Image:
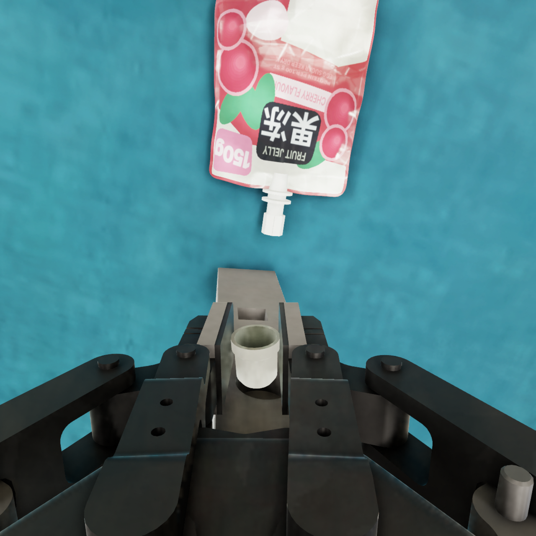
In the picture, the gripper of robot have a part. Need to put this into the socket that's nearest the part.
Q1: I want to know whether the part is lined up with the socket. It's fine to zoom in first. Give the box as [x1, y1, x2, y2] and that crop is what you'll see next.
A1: [180, 290, 310, 420]
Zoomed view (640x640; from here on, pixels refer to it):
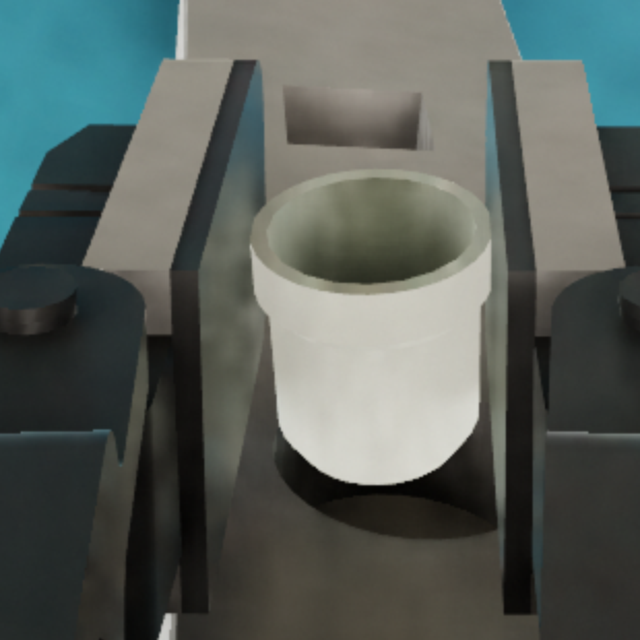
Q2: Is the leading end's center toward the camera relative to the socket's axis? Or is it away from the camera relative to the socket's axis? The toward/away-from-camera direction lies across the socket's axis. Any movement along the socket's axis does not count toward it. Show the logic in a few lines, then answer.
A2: Leading end at (379, 433), socket at (412, 456)
Gap along the axis ≈ 4.0 mm
Pushed straight in, it lands at (374, 482)
Its miss has a component of 29.6 px toward the camera
Scale that way ≈ 7.52 px/mm
Offset = 29.6 / 7.52 = 3.9 mm
So: Toward
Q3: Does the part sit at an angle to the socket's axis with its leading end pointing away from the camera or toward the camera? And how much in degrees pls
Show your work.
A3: If it were straight, the part would be seen about 59° from end-on
It's seen about 55° from end-on
Its back end leans 59 - 55 = 4° toward the camera, so its leading end points away from the camera
So: Away, 4°
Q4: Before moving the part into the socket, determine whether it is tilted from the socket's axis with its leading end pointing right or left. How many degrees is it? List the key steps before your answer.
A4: Leading end at (379, 433)
10 mm back along its center line: (375, 313)
If it were straight, that would be at (392, 308)
The difference has a component of 16.0 px left
At about 14.26 px/mm, that's 16.0 / 14.26 = 1.1 mm
Its back end leans asin(1.1 / 10) = 6° that way, so its leading end points right
So: Right, 6°
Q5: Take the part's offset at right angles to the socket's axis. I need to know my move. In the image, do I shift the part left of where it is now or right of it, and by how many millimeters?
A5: Right of it, 2.5 mm
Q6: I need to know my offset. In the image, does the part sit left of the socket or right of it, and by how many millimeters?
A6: Left of it, 2.5 mm
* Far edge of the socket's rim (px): (418, 384)
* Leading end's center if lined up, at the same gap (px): (417, 408)
